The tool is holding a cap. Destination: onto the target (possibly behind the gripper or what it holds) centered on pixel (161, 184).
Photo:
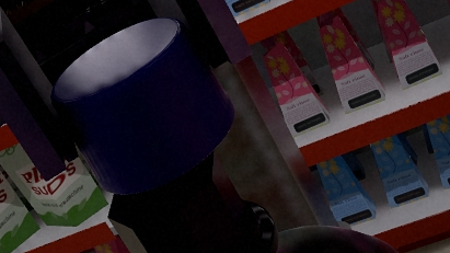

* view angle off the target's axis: 61°
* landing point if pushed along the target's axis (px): (183, 171)
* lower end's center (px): (165, 141)
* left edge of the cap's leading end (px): (98, 183)
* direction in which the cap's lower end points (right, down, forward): [0.46, 0.82, 0.34]
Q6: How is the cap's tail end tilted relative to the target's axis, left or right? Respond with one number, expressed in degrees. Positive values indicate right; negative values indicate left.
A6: 0
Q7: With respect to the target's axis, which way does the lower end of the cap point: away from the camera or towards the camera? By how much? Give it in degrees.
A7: towards, 1°
